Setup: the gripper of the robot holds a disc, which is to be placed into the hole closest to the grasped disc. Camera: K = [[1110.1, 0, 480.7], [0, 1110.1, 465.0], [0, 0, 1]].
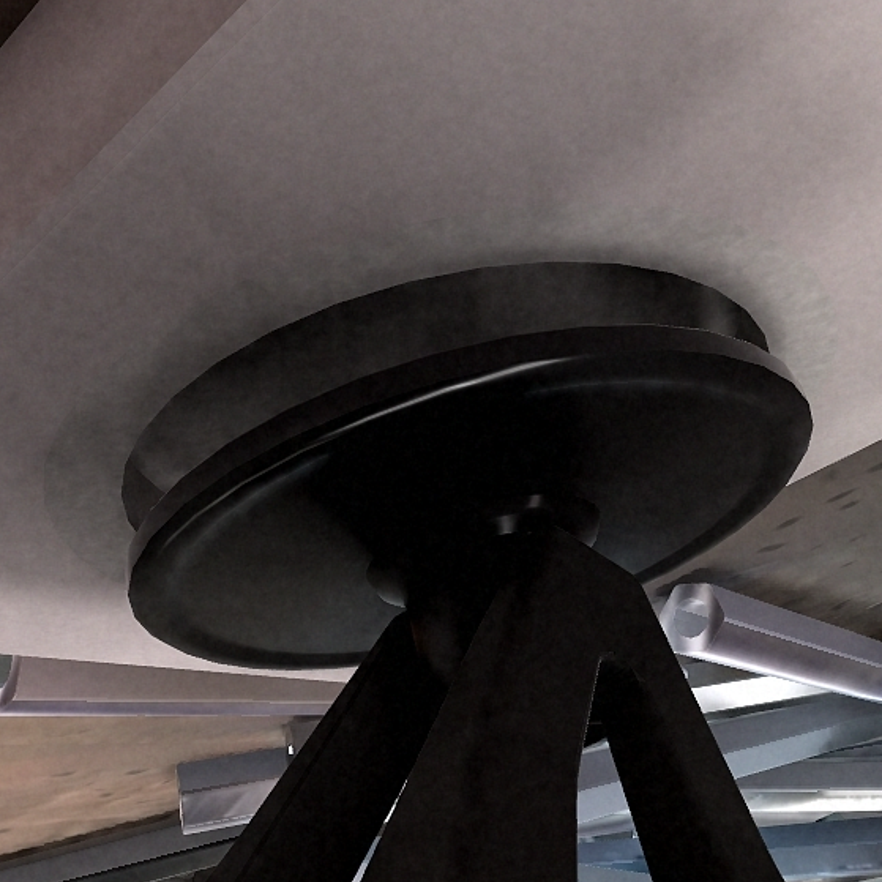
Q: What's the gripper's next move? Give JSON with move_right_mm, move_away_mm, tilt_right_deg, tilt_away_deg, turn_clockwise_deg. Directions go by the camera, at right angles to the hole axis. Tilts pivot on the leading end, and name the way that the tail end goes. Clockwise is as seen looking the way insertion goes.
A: {"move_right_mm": -0.5, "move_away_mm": 4.0, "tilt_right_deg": -2, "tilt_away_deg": -1, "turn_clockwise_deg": 0}
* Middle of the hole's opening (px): [457, 465]
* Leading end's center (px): [475, 518]
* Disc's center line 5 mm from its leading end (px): [487, 558]
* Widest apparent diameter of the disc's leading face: 699 px
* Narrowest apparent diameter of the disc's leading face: 272 px
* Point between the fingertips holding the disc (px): [513, 596]
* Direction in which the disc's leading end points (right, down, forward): [-0.26, -0.87, 0.41]

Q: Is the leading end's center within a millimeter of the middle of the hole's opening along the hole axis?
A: No
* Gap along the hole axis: 0.0090 m
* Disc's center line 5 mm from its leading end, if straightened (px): [485, 558]
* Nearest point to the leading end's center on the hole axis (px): [474, 532]
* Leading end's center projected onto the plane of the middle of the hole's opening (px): [458, 449]
